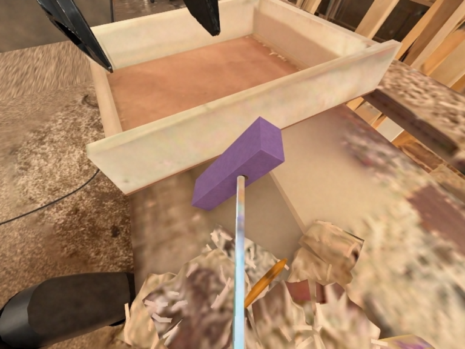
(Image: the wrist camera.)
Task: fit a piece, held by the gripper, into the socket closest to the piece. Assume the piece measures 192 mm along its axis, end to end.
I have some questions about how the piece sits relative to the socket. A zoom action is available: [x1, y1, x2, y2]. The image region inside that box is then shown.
[200, 130, 300, 230]
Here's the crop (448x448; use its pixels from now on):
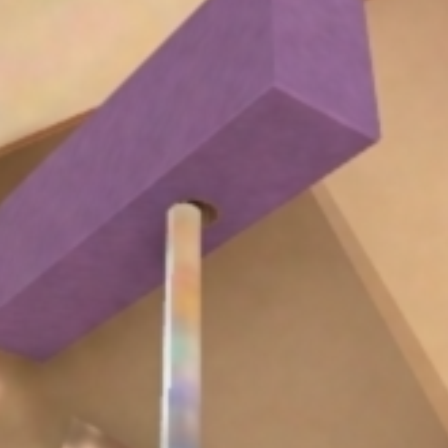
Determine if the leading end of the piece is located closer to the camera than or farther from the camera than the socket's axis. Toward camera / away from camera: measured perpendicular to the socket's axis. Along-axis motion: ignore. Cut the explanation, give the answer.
Closer
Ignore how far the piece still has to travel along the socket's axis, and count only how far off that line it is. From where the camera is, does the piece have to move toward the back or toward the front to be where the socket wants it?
back
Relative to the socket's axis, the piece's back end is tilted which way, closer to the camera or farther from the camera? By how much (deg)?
7.6° closer
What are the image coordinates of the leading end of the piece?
(184, 208)
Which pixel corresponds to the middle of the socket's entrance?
(193, 213)
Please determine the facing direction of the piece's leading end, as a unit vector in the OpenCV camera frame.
[0.04, -0.74, 0.67]
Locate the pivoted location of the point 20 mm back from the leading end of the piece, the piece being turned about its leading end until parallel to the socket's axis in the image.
(181, 299)
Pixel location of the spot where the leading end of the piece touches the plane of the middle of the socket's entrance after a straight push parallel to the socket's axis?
(184, 205)
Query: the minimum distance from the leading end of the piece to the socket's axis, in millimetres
3
